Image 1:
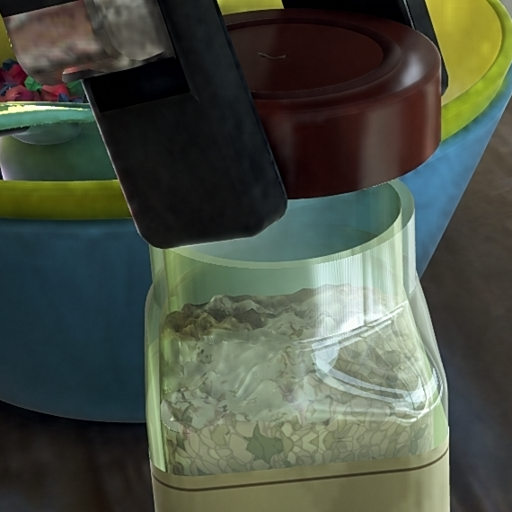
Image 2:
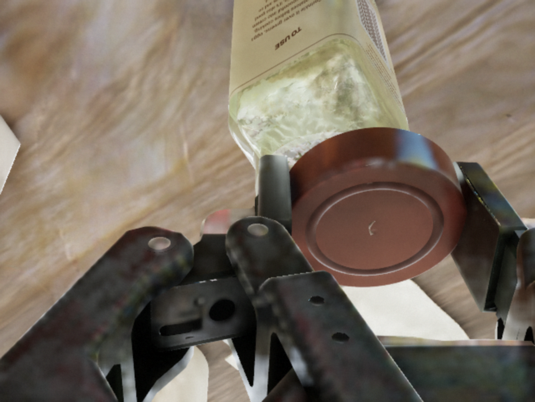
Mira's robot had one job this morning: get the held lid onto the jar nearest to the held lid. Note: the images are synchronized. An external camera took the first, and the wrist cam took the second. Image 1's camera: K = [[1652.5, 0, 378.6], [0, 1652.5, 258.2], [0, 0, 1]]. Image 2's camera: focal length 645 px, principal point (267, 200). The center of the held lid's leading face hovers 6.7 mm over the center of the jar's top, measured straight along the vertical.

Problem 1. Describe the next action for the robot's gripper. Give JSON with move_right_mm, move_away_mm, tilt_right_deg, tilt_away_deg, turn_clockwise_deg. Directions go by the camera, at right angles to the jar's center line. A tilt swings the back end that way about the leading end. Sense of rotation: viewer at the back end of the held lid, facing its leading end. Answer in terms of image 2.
{"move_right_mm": -10.2, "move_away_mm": 1.9, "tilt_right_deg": 0, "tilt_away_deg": 0, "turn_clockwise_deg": 0}
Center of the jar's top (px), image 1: (280, 207)
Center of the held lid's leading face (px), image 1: (288, 136)
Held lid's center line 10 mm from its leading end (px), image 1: (284, 72)
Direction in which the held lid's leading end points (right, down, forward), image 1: [0.02, 0.89, 0.46]
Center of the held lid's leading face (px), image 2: (367, 195)
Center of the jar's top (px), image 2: (327, 188)
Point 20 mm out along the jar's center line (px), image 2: (333, 245)
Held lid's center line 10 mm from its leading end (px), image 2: (372, 224)
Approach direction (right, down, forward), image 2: [-0.01, -0.71, 0.71]
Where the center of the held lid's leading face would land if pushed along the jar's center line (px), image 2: (364, 177)
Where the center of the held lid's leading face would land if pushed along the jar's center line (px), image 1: (290, 178)
